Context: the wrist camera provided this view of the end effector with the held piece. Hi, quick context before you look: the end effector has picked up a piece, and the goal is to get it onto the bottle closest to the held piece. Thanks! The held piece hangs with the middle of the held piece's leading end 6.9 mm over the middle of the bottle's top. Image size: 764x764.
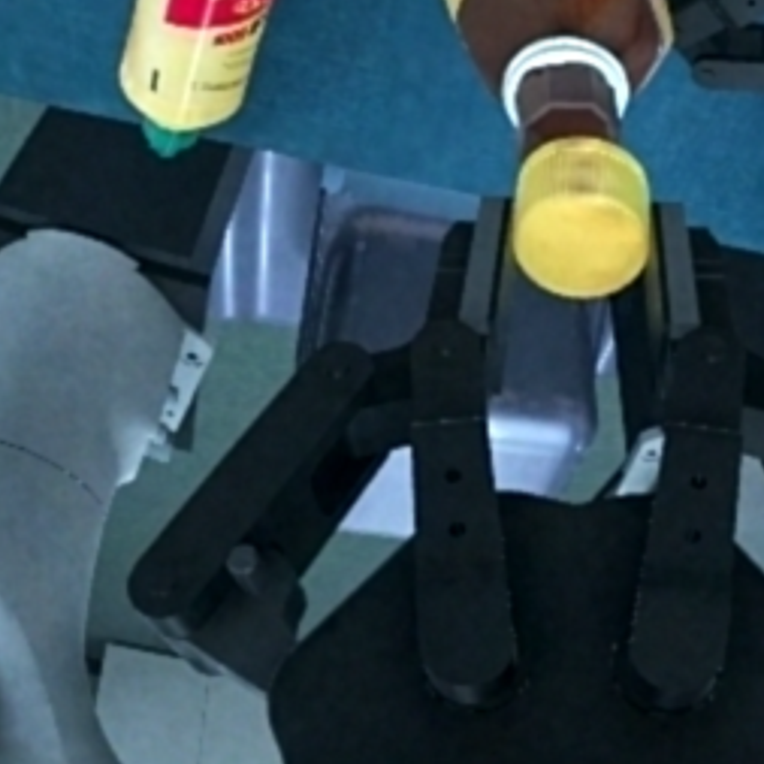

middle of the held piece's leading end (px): (580, 191)
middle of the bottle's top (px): (569, 144)
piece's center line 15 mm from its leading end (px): (578, 236)
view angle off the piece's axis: 40°
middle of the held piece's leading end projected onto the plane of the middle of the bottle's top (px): (579, 171)
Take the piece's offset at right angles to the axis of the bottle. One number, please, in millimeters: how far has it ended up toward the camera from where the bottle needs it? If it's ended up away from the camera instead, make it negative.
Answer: -8.1 mm
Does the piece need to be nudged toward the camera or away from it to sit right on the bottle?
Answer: Toward it
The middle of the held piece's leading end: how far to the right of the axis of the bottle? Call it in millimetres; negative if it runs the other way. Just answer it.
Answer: 1.7
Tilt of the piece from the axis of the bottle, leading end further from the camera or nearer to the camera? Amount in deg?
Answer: further, 2°
